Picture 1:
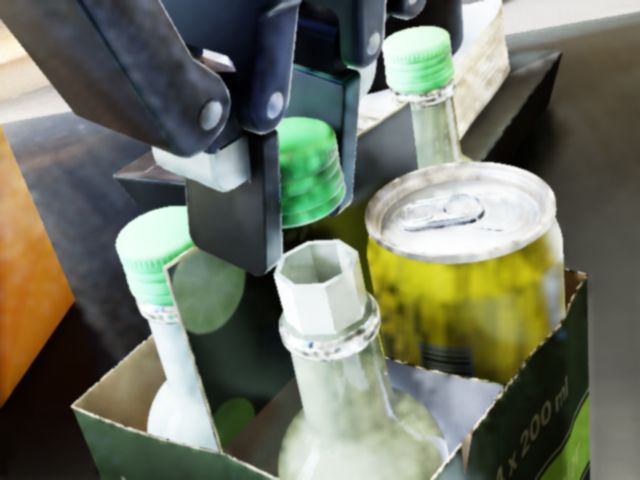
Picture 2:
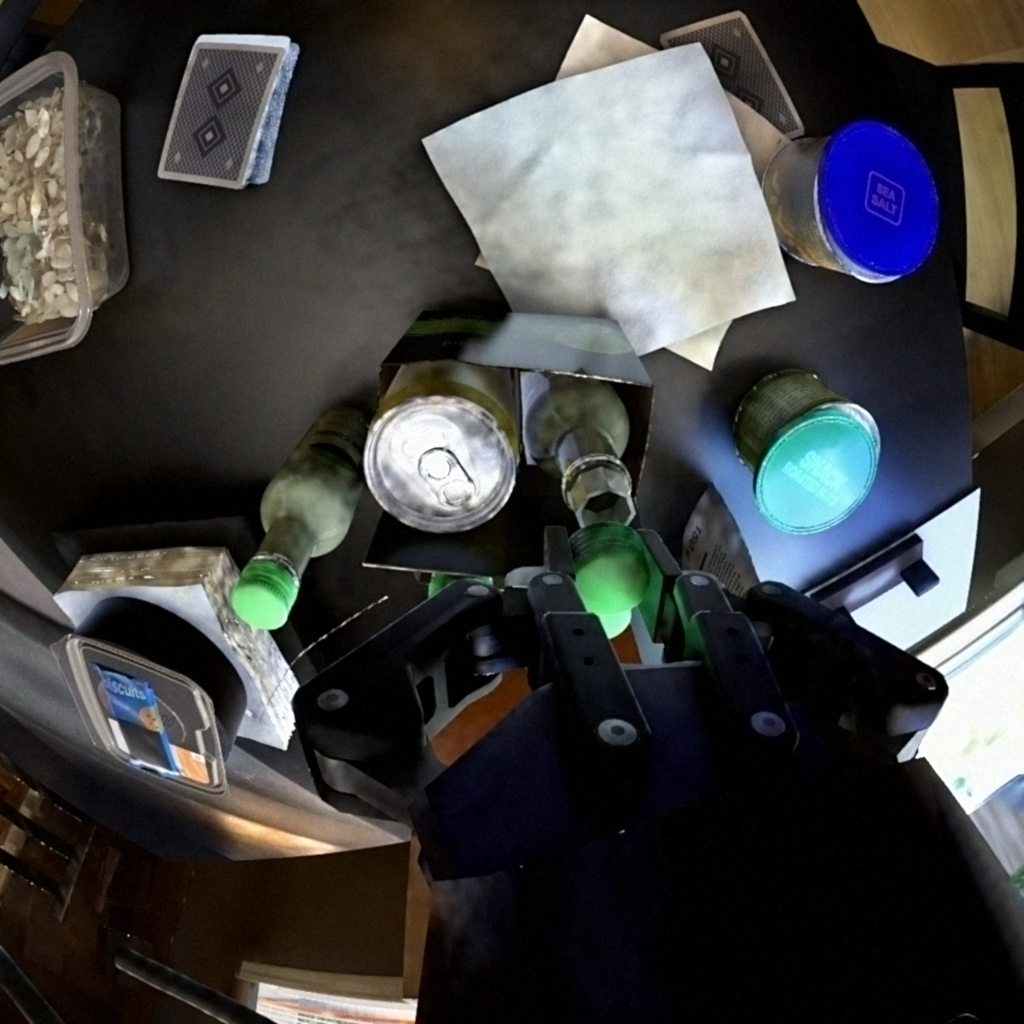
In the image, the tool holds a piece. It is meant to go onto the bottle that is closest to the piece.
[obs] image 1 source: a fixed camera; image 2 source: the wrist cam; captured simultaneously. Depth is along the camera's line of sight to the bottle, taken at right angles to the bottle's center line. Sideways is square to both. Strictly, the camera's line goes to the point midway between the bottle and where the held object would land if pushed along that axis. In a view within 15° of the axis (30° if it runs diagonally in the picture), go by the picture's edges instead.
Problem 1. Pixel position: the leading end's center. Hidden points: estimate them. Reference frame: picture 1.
(292, 204)
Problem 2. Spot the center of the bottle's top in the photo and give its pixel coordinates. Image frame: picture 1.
(315, 262)
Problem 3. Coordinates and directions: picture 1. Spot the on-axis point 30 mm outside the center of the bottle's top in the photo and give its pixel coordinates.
(289, 151)
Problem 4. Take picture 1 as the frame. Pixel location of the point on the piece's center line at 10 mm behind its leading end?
(284, 166)
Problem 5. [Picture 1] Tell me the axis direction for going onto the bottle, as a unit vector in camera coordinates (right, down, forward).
[0.19, 0.83, 0.53]
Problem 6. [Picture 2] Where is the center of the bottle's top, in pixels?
(605, 514)
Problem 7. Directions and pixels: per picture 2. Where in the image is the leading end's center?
(602, 551)
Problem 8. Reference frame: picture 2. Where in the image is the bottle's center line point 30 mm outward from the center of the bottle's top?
(624, 571)
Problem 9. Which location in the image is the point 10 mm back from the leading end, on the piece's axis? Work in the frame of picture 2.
(606, 571)
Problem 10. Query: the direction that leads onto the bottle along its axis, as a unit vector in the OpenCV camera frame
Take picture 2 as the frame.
[-0.04, -0.54, 0.84]
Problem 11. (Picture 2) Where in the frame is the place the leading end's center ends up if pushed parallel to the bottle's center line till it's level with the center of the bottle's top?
(595, 527)
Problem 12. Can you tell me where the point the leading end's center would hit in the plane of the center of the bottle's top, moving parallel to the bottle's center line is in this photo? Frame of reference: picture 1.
(304, 252)
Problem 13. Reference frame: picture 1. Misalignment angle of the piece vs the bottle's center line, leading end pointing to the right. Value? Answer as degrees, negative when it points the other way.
-2
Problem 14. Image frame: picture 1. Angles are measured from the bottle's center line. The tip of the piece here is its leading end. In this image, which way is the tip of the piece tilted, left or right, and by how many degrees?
Left, 2 degrees
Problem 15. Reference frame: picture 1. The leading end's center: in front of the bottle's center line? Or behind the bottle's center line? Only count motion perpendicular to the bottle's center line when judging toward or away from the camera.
behind
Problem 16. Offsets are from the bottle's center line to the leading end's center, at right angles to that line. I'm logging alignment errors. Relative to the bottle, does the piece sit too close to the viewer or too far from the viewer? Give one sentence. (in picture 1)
It sits too far from the viewer.
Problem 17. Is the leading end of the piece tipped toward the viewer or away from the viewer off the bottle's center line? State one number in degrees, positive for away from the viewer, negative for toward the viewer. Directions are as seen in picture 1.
-3
